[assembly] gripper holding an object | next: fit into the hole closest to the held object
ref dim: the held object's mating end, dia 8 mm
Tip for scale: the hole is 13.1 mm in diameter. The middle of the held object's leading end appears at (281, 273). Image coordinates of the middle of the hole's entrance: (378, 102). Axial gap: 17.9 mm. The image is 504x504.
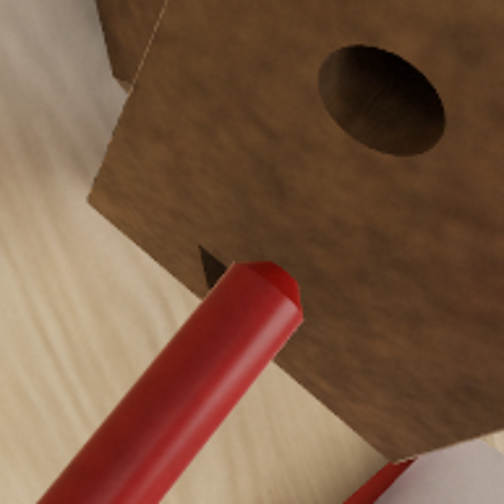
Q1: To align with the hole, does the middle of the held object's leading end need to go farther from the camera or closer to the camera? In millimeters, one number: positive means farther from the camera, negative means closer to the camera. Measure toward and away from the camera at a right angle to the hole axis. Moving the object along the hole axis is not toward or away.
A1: -6
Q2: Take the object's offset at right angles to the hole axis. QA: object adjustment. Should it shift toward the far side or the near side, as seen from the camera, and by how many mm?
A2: Near side, 6 mm
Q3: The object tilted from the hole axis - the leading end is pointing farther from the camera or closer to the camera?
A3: Closer
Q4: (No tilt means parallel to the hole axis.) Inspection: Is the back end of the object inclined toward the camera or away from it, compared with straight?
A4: The back end is inclined 16° away from the camera.
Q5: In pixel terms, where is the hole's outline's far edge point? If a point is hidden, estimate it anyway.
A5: (352, 137)
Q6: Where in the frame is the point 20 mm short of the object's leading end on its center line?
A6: (140, 449)
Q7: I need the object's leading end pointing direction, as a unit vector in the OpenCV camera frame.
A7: [0.65, -0.73, 0.21]
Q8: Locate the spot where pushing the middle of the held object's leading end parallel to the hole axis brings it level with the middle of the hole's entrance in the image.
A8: (376, 151)
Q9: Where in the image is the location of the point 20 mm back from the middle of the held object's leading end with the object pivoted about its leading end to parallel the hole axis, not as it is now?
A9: (148, 445)
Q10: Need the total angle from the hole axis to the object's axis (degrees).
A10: 16°
